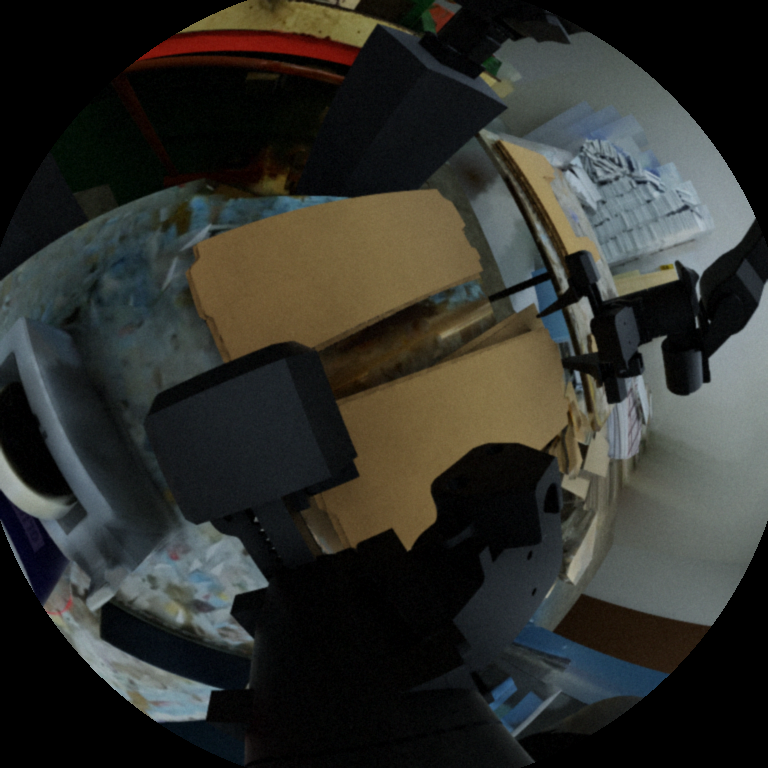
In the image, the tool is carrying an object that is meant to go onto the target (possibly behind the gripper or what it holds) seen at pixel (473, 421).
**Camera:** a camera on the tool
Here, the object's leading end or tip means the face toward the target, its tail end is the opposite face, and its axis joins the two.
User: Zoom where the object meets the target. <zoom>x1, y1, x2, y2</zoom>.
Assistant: <zoom>210, 170, 680, 640</zoom>
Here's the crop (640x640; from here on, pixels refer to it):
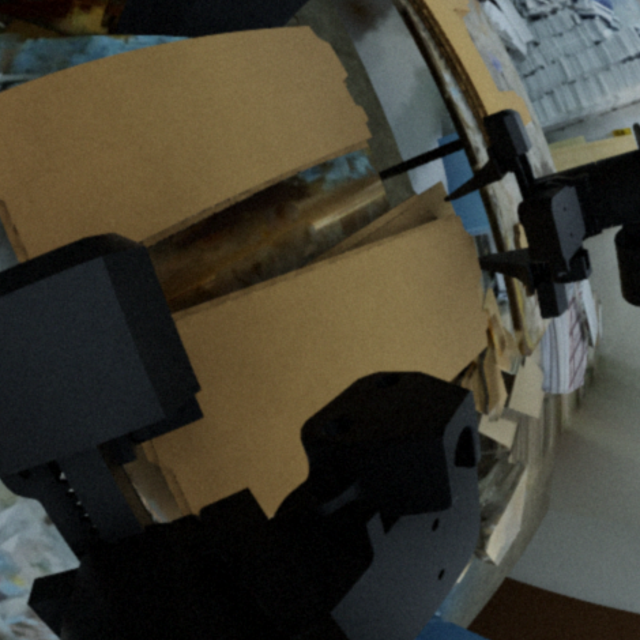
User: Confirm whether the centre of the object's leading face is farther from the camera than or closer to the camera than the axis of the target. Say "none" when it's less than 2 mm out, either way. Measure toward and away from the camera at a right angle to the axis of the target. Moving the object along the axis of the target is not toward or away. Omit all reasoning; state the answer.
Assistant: closer
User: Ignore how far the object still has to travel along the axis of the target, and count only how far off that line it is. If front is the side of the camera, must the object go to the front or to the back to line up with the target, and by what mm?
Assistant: To the back, 10 mm.
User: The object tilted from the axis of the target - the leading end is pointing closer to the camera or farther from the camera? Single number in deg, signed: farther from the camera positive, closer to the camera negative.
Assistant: 2
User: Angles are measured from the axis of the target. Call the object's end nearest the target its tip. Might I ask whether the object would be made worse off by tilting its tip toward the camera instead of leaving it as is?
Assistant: No
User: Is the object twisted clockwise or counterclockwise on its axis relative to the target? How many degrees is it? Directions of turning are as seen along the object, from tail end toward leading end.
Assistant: clockwise, 10°
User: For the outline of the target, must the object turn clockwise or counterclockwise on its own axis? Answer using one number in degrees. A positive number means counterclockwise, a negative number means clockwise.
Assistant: 10
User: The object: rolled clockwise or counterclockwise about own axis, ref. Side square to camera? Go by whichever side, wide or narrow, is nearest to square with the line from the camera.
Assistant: counterclockwise
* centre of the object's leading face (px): [371, 342]
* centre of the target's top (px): [359, 341]
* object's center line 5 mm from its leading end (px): [376, 342]
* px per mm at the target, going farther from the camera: 1.0
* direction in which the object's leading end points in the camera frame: [-0.43, 0.08, 0.90]
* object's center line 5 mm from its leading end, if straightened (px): [376, 342]
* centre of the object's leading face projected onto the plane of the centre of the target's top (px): [349, 341]
